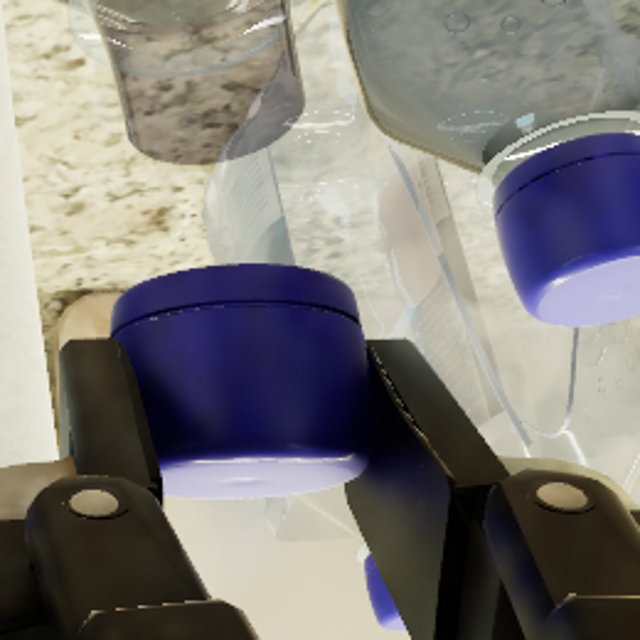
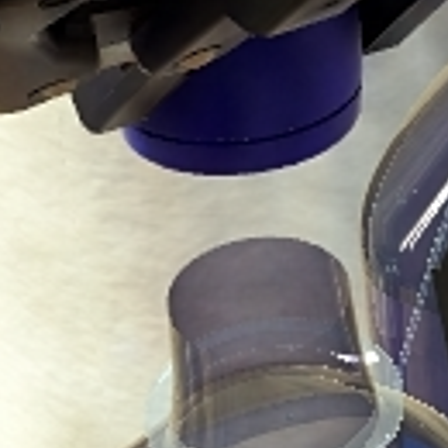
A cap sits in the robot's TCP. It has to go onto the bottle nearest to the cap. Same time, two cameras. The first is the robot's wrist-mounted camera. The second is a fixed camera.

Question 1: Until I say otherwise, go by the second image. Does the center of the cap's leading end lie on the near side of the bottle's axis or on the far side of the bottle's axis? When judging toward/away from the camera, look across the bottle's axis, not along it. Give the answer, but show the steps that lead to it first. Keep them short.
The second image: leading end at [241, 121], bottle at [258, 295]
The first image: leading end at [232, 300], bottle at [215, 117]
Let g be the gap along the axis, d the offset away from the second image's camera, and s the offset to the right in the second image
s ≈ 0.7 mm
In the second image it looks 20.9 mm out along the axis: 0.76 g + 0.65 d = 20.9
In the first image it looks -2.5 mm across the axis (right is positive): -0.6 d - 0.8 s = -2.5
Solving: g = 24.7 mm, d = 3.2 mm
=> far side
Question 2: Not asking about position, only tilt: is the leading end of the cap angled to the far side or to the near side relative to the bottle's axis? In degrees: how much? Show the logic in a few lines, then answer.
Leading end at [241, 121]
10 mm back along its center line: [233, 46]
If it were straight, that would be at [232, 55]
The difference has a component of 9.6 px to the far side
At about 5.07 px/mm, that's 9.6 / 5.07 = 1.9 mm
Its tail end leans asin(1.9 / 10) = 11° that way, so its leading end points to the near side
=> 11° to the near side
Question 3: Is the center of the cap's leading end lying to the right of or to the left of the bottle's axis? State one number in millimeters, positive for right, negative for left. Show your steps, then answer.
Leading end at [241, 121], bottle at [258, 295]
Gap along the axis ≈ 24.7 mm
Pushed straight on, it lands at [262, 277]
Its miss has a component of 5.4 px right
Scale that way ≈ 8.06 px/mm
Offset = 5.4 / 8.06 = 0.7 mm
=> 0.7
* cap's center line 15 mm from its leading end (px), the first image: [239, 422]
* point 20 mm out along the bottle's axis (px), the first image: [243, 254]
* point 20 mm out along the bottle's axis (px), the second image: [242, 169]
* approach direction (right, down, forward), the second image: [0.06, 0.73, 0.68]
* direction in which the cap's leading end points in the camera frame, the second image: [0.07, 0.85, 0.53]
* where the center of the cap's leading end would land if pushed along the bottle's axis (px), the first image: [198, 130]
